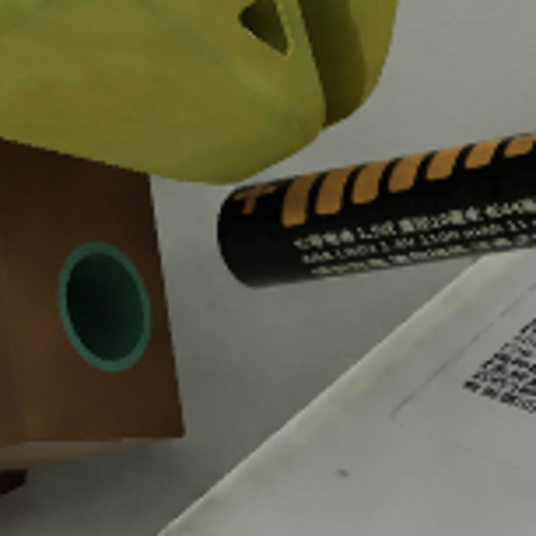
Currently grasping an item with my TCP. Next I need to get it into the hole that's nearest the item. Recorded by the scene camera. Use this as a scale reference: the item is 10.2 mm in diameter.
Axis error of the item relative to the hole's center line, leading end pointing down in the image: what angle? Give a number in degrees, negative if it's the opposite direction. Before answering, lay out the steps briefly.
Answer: Leading end at [239, 239]
30 mm back along its center line: [494, 196]
If it were straight, that would be at [488, 174]
The difference has a component of 23.1 px down in the image
At about 11.18 px/mm, that's 23.1 / 11.18 = 2.1 mm
Its rear end leans asin(2.1 / 30) = 4° that way, so its leading end points up in the image
Answer: -4
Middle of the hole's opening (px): [105, 306]
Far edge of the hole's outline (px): [140, 297]
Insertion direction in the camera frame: [-0.65, 0.22, 0.72]
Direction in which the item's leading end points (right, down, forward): [-0.67, 0.16, 0.72]
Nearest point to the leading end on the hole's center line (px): [247, 270]
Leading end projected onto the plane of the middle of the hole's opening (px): [98, 277]
